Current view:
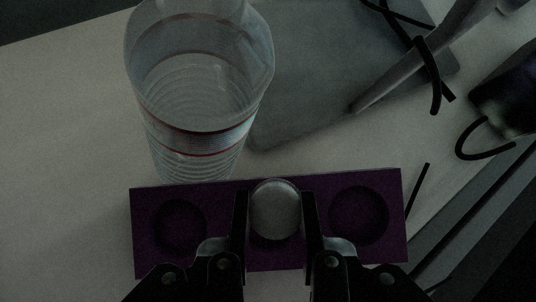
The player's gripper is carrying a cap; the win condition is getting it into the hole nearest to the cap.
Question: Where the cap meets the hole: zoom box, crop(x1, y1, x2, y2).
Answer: crop(180, 110, 360, 290)
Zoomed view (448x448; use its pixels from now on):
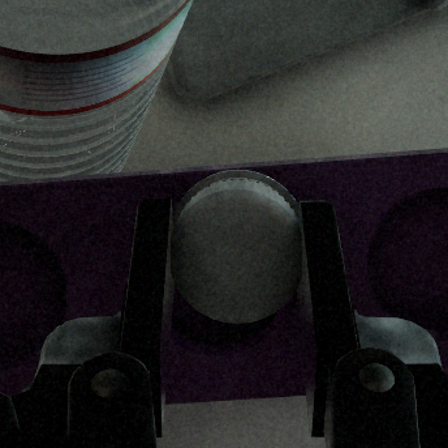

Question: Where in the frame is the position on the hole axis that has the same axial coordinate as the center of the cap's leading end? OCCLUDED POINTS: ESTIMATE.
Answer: (212, 294)

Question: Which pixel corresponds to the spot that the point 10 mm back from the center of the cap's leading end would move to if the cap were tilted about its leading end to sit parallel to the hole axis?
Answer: (237, 243)

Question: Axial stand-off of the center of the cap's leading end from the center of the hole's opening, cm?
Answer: Hard to tell when looking along the axis: probably 0.4 to 2.5 cm. A side view would settle it.

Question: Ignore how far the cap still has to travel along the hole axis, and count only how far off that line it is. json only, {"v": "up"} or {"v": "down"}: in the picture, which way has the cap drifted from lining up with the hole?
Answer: {"v": "up"}

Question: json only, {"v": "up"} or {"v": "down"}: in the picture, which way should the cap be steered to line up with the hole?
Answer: {"v": "down"}

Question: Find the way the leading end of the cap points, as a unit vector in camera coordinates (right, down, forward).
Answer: [0.04, -0.10, 0.99]

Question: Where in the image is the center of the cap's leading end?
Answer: (238, 236)

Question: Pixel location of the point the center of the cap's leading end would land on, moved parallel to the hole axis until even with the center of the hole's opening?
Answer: (239, 226)

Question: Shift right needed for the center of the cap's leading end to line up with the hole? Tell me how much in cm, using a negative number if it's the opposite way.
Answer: -0.5

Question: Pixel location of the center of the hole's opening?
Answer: (216, 280)

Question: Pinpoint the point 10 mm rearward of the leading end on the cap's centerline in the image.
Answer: (237, 249)

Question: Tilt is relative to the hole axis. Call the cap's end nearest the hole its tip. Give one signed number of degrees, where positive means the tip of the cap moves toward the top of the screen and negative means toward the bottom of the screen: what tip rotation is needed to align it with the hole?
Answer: -6

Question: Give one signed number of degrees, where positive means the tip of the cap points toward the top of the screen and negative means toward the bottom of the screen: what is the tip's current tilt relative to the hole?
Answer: 6

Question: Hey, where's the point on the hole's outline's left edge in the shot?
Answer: (140, 279)
